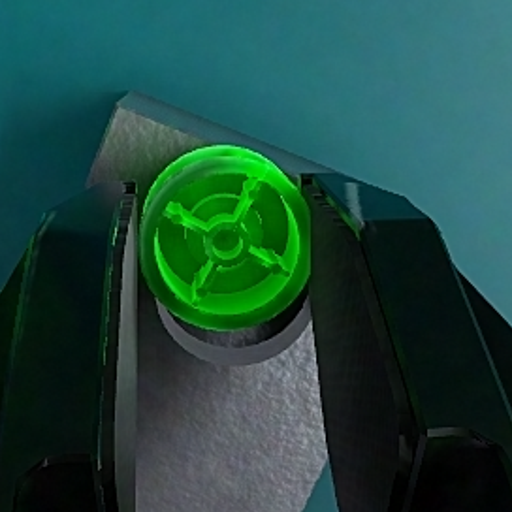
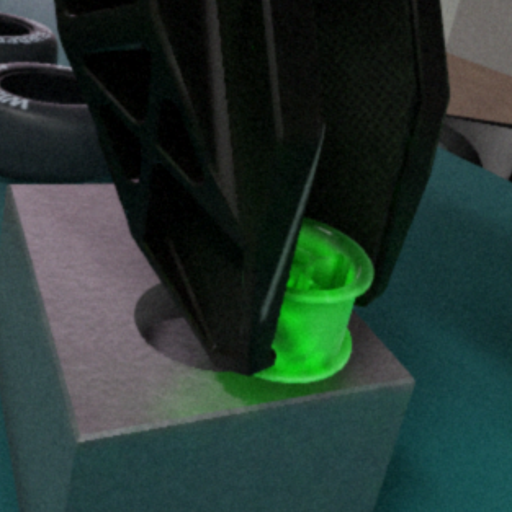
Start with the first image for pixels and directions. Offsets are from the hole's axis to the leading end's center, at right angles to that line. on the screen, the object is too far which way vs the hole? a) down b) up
b
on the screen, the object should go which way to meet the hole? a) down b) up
a
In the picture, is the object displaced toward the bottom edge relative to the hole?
No
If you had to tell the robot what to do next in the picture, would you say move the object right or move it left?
I'd say move it right.
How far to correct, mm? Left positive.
-2 mm
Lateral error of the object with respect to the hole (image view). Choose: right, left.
Left
